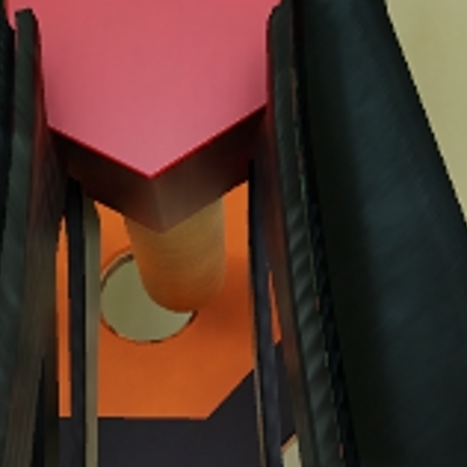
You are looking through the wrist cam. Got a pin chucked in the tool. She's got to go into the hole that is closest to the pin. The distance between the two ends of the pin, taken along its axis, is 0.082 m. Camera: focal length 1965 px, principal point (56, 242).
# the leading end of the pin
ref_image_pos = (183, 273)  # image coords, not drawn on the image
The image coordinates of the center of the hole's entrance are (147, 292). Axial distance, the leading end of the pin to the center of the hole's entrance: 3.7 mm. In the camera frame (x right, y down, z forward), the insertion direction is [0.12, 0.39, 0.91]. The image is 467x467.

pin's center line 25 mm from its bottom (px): (175, 223)
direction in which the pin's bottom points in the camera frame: [0.09, 0.18, 0.98]
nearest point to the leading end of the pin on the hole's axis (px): (143, 278)
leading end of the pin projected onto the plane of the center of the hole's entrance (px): (185, 287)
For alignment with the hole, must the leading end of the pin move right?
no
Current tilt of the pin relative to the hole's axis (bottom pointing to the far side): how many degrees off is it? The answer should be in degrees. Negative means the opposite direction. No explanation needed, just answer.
+13
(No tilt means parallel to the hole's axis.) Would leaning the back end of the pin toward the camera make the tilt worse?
Yes
